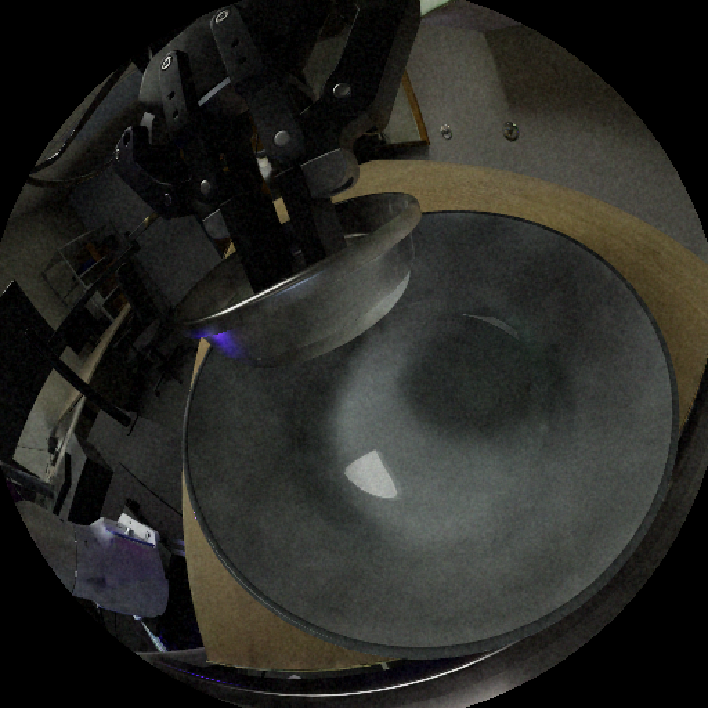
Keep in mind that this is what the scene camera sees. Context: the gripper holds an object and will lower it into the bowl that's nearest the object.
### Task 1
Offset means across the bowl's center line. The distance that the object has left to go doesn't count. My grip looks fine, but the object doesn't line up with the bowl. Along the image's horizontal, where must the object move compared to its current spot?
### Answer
To the right of it.

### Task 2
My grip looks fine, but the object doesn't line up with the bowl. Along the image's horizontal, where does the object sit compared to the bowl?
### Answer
To the left of it.

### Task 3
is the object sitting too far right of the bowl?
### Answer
no

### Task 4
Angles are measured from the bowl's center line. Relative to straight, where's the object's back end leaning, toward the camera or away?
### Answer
It's leaning away from the camera.

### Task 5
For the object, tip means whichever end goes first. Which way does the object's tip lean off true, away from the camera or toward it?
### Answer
Toward

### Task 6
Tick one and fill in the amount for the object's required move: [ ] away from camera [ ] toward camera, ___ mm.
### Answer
Toward camera, 16.0 mm

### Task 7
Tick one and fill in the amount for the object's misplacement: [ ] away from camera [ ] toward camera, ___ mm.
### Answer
Away from camera, 16.0 mm
